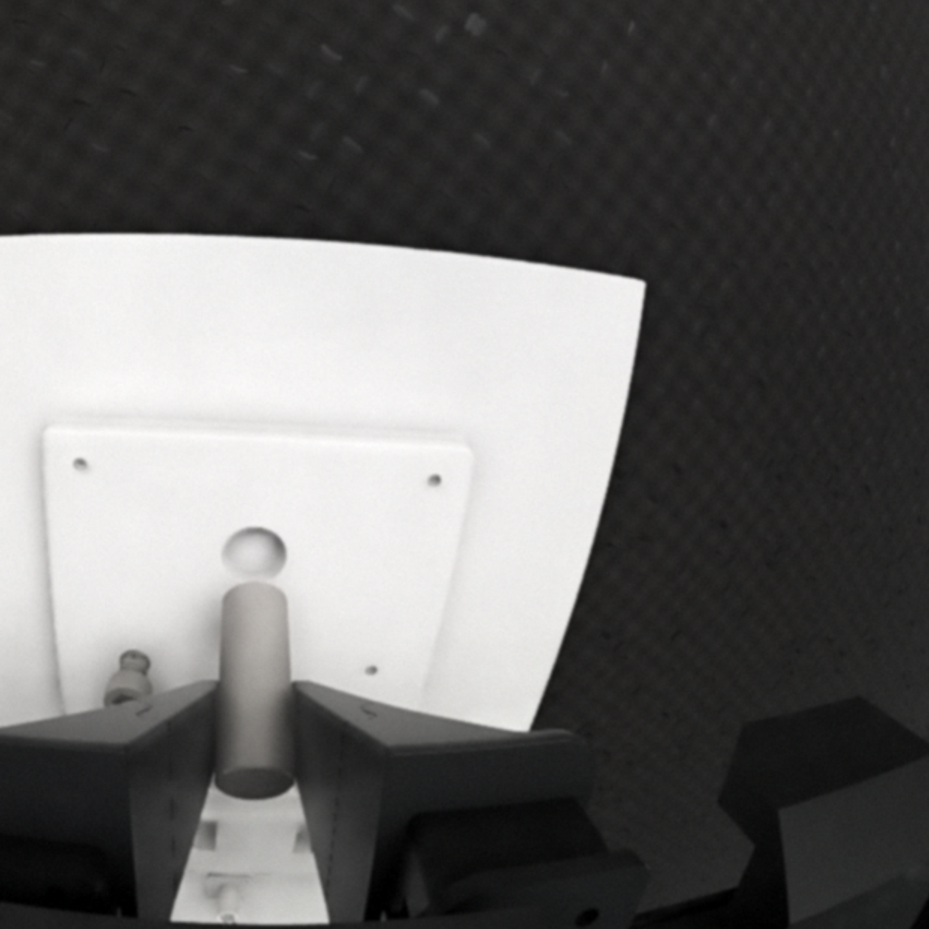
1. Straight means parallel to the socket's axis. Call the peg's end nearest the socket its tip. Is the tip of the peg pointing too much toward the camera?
Yes
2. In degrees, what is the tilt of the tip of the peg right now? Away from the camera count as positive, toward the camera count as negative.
-16°
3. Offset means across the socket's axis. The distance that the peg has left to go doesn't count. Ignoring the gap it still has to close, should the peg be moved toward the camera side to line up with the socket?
Yes
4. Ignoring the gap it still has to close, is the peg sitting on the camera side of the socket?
No
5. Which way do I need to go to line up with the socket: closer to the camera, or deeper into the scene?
Closer to the camera.
